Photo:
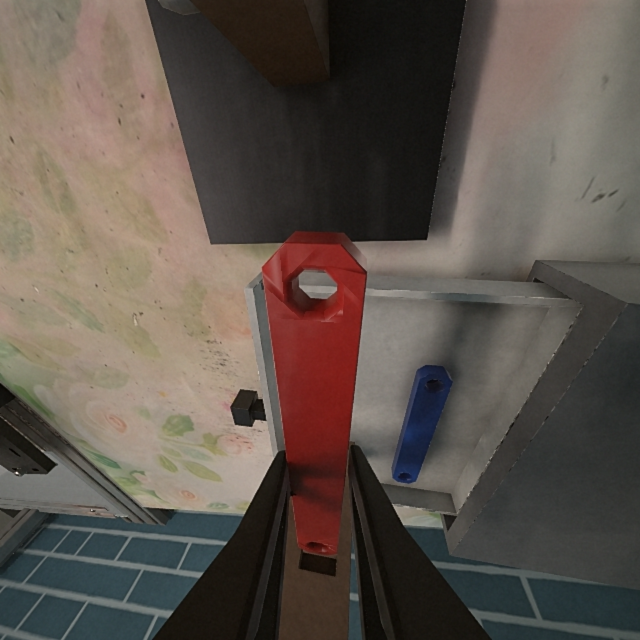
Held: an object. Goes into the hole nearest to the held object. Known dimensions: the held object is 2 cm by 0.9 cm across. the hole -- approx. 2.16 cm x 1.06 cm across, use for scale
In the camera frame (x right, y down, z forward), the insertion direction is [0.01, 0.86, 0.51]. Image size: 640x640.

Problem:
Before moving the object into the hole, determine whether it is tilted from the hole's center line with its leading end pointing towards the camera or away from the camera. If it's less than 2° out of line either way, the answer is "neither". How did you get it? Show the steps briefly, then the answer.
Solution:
If it were straight, the object would be seen about 17° from end-on
It's seen about 16° from end-on
Its back end leans 17 - 16 = 1° towards the camera, so its leading end points away from the camera
So: neither

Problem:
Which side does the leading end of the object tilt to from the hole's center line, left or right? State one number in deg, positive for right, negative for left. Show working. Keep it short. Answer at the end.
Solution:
Leading end at (318, 542)
50 mm back along its center line: (318, 499)
If it were straight, that would be at (317, 495)
The difference has a component of 0.5 px right
At about 2.35 px/mm, that's 0.5 / 2.35 = 0.2 mm
Its back end leans asin(0.2 / 50) = 0° that way
So: 0

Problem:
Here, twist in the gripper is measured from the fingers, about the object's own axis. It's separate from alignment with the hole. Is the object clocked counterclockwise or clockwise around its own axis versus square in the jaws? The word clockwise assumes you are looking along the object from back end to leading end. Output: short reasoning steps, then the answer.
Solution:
Across its leading end, its midline runs from (306, 540) to (330, 545)
Square in the fingers, that would run from (306, 542) to (330, 542)
So it's rolled about 9° clockwise
So: Clockwise

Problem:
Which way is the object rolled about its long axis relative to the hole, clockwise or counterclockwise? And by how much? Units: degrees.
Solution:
Counterclockwise, 1°
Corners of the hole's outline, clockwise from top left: (302, 544), (337, 552), (335, 576), (298, 568)
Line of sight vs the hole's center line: 15°
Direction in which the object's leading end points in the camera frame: [0.00, 0.85, 0.53]
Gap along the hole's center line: 26.2 mm
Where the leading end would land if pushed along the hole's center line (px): (319, 560)
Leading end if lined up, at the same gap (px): (317, 542)
